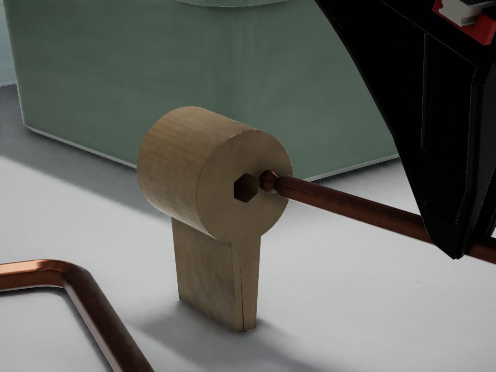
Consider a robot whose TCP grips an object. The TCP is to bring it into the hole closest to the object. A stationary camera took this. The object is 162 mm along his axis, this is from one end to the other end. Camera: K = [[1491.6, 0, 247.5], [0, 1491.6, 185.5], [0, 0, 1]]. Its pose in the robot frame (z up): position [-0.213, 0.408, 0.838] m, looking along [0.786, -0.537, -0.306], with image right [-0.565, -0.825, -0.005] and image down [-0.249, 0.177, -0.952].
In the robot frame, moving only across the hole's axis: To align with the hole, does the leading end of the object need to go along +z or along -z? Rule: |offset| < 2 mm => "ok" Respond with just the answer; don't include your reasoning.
-z
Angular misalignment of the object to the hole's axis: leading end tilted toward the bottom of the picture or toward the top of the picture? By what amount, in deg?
4 degrees down
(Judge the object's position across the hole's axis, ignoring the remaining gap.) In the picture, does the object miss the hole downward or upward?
It misses upward in the picture.
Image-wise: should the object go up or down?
Down
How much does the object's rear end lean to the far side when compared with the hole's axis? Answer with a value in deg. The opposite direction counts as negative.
6
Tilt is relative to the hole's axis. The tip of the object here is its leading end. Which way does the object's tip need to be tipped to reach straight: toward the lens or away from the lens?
Away from the lens, by 6°.
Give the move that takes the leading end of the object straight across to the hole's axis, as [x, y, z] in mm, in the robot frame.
[0.0, 5.6, -2.9]
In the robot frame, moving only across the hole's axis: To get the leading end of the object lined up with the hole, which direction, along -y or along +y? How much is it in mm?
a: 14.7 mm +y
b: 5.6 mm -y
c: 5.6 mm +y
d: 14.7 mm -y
c
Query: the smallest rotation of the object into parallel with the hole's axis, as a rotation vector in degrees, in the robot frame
[0, -1, -7]
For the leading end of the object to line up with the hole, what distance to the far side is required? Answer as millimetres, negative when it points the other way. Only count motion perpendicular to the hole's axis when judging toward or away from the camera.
-3.5
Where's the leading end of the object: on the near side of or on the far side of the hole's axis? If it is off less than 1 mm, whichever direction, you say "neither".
far side
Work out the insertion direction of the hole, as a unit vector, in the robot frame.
[1.00, 0.00, 0.00]
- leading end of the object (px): (262, 179)
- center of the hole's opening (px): (246, 187)
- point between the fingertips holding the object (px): (437, 230)
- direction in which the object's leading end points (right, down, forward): [-0.67, -0.21, 0.71]
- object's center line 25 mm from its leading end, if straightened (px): (304, 197)
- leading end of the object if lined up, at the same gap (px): (250, 189)
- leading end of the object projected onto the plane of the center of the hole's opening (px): (258, 177)
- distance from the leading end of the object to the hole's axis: 6.3 mm
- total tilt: 7 degrees
